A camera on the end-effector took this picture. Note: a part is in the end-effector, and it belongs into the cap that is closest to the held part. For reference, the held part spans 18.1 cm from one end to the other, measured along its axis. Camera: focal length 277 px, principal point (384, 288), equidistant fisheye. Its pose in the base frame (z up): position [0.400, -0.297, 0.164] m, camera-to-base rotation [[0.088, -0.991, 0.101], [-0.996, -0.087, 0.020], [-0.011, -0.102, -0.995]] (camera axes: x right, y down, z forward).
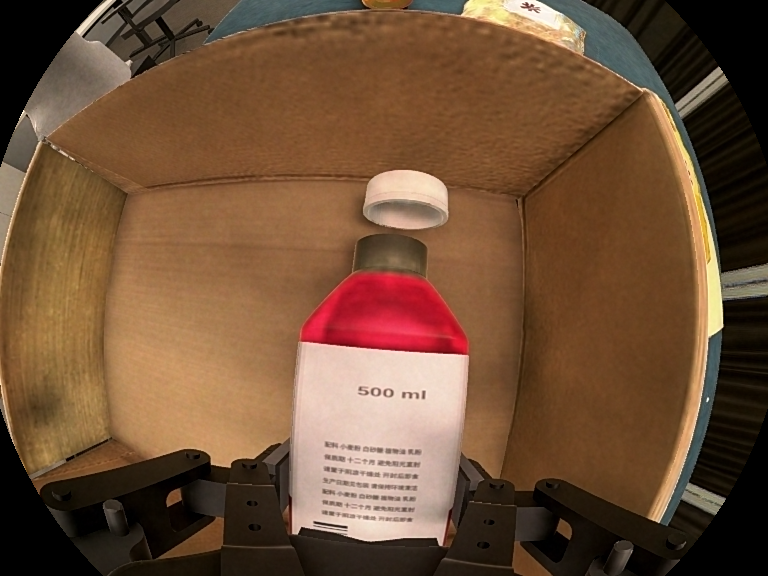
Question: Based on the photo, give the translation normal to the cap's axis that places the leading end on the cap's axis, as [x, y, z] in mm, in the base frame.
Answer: [0.0, -5.4, 1.1]

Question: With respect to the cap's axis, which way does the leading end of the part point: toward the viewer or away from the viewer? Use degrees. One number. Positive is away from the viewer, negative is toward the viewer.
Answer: +10

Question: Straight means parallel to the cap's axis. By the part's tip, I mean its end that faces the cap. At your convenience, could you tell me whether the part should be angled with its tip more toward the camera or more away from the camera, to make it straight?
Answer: Toward

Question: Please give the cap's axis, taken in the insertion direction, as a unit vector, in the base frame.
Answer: [1.00, 0.00, 0.00]

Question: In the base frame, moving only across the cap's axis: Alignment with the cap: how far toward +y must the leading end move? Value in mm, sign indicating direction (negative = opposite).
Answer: -5.4

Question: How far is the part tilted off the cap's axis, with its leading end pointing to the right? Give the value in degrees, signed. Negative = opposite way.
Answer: -1

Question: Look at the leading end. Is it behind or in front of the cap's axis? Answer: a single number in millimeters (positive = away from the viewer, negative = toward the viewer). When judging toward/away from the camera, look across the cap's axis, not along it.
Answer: +1.0

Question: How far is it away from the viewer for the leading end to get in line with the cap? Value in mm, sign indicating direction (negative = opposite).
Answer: -1.0

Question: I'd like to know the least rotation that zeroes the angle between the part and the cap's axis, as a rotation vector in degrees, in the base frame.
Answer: [0, -10, 0]

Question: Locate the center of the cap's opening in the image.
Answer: (405, 216)

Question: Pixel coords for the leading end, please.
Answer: (391, 250)

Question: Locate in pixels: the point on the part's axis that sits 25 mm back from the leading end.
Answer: (387, 300)

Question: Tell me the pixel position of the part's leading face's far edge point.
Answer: (391, 263)

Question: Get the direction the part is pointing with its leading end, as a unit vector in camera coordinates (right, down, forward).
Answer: [0.08, -0.96, 0.27]

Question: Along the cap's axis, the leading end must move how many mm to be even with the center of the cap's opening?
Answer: 17.4 mm

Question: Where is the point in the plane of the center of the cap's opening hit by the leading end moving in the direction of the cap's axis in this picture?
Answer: (394, 216)
